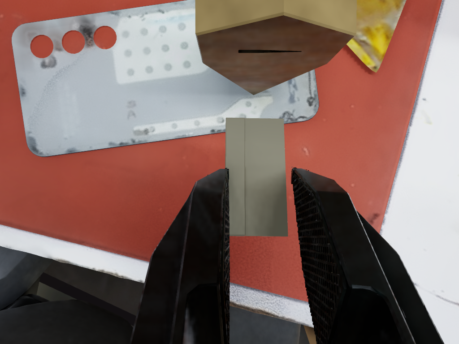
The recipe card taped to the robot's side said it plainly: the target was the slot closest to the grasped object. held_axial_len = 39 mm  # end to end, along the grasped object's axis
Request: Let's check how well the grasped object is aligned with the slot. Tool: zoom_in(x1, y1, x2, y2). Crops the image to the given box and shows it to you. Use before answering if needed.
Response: zoom_in(90, 10, 370, 290)
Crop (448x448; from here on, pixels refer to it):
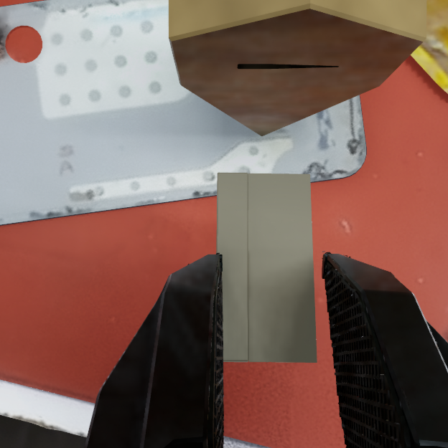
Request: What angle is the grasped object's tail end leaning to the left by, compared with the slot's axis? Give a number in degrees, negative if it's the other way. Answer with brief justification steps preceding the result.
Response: Leading end at x=263, y=173
30 mm back along its center line: x=265, y=315
If it were straight, that would be at x=263, y=316
The difference has a component of 2.7 px to the right
At about 4.94 px/mm, that's 2.7 / 4.94 = 0.5 mm
Its tail end leans asin(0.5 / 30) = 1° that way, so its leading end points to the left
Final answer: -1
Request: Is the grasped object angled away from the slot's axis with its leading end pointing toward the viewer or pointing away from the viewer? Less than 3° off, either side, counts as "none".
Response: away
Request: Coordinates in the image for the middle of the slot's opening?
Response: x=288, y=66
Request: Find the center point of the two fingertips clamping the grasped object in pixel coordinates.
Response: x=264, y=262
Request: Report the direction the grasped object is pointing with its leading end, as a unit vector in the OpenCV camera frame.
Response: [0.01, -0.97, 0.26]
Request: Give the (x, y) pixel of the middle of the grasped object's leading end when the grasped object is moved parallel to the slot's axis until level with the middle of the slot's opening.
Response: x=263, y=67
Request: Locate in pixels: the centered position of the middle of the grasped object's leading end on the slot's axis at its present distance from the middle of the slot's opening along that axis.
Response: x=287, y=173
